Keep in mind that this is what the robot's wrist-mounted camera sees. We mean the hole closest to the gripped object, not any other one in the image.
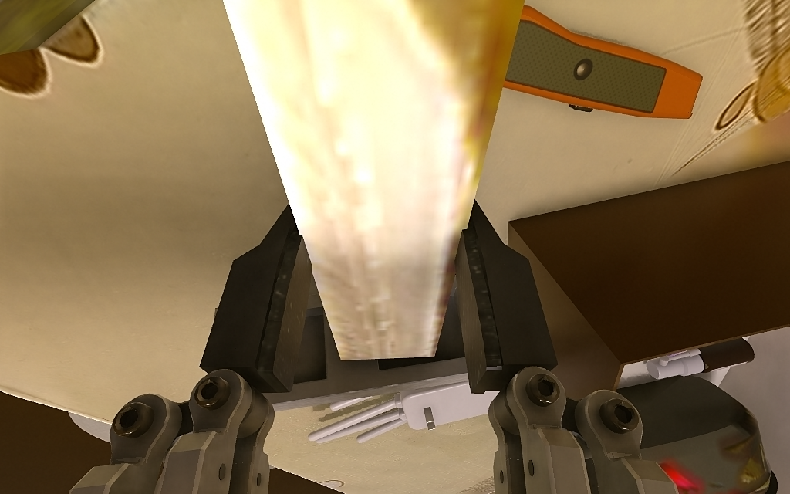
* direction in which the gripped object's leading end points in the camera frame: [0.00, 0.61, 0.79]

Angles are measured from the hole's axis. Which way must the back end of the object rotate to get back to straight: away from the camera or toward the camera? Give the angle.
Toward the camera, 8.0°

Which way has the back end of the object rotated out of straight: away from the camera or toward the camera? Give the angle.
Away from the camera, 8.0°
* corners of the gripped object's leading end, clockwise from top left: (344, 297), (427, 294), (434, 356), (341, 360)

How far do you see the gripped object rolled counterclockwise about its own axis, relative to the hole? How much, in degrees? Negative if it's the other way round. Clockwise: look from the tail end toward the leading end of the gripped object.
-6.0
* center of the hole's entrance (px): (419, 326)
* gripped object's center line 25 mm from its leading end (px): (386, 302)

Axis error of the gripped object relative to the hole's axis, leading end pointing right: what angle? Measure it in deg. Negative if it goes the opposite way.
-0.3
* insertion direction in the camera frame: [0.01, 0.49, 0.87]
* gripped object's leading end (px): (387, 325)

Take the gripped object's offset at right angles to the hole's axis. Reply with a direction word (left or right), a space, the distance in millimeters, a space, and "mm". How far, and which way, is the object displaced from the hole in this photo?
left 17.3 mm

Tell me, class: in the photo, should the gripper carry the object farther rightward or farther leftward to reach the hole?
It should carry it farther rightward.
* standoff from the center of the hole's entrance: 3.8 mm
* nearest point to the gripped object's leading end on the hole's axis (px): (420, 324)
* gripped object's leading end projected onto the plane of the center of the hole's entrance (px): (387, 327)

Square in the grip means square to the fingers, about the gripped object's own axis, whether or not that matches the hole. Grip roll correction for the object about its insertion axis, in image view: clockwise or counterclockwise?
clockwise

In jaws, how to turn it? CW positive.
+2.1°

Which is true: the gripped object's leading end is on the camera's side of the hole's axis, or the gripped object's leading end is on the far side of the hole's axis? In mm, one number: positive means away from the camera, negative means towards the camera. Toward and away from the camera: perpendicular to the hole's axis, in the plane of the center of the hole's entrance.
-1.4

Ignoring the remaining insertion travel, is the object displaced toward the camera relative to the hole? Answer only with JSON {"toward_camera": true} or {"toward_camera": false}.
{"toward_camera": true}
